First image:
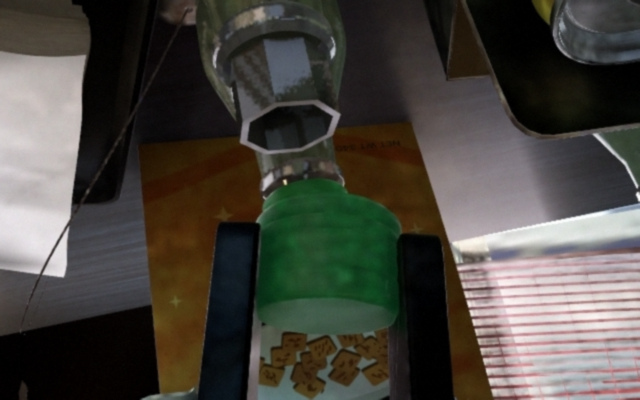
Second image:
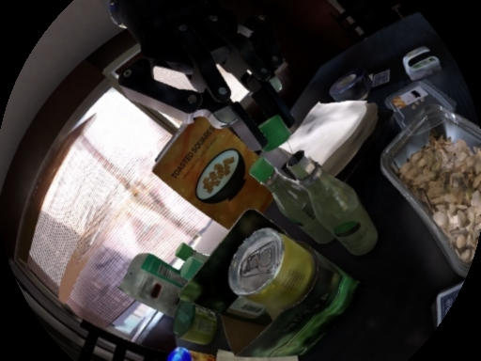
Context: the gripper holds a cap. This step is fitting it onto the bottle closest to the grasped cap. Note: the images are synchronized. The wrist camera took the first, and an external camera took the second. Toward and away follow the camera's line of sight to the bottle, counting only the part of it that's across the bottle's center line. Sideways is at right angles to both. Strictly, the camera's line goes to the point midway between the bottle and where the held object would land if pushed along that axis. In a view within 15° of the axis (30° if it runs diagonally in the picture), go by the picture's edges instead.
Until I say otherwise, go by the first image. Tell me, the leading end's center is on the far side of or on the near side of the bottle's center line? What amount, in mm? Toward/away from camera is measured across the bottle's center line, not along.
near side, 2.4 mm

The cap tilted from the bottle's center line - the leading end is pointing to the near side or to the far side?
far side
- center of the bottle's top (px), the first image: (289, 128)
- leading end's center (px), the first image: (328, 219)
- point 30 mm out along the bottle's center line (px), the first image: (319, 272)
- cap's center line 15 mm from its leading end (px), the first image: (326, 300)
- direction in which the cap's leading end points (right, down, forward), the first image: [0.03, -0.90, 0.43]
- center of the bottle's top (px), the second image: (295, 158)
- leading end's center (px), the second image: (277, 143)
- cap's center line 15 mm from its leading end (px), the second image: (266, 126)
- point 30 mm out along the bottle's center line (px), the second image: (270, 133)
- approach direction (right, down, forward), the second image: [0.74, 0.61, 0.28]
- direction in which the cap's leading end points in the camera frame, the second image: [0.59, 0.76, 0.27]
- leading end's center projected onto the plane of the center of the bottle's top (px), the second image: (295, 161)
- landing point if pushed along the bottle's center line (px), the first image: (306, 118)
